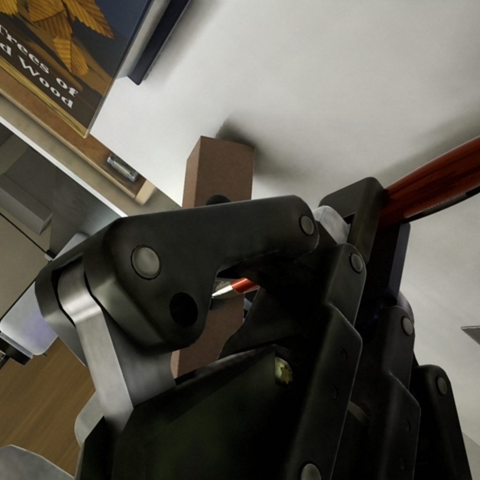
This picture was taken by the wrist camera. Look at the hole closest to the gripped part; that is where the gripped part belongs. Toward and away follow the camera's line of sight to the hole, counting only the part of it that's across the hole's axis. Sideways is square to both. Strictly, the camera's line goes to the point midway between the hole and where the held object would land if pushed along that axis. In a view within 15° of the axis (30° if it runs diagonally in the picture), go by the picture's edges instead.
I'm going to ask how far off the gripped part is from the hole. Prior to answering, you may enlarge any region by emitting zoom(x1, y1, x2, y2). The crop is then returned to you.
zoom(160, 250, 260, 350)
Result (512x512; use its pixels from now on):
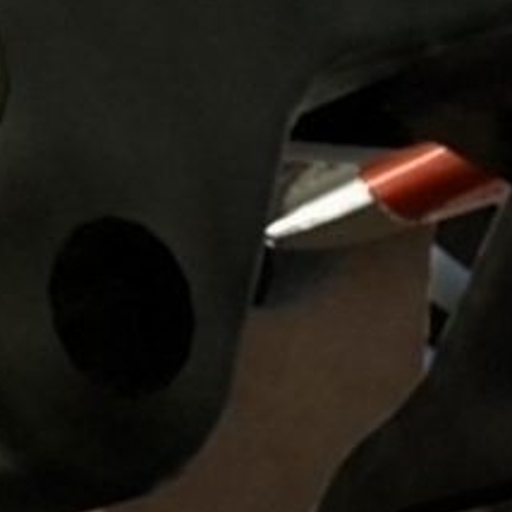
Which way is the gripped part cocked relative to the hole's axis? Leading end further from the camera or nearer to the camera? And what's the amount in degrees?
30° nearer
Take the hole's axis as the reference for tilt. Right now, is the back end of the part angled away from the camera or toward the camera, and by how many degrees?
Away from the camera, 30 degrees
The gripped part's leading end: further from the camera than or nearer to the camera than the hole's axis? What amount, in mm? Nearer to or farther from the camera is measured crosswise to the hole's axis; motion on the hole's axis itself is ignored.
0.6 mm nearer
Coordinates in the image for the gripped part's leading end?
(272, 226)
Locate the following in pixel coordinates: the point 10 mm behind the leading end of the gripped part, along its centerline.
(354, 184)
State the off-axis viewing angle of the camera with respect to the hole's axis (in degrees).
17
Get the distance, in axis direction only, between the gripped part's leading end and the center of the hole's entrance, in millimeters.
3.7
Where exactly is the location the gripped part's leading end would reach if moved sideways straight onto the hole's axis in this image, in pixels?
(279, 224)
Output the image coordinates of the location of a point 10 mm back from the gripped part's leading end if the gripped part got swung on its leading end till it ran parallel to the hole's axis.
(306, 209)
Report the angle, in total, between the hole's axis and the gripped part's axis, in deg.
30
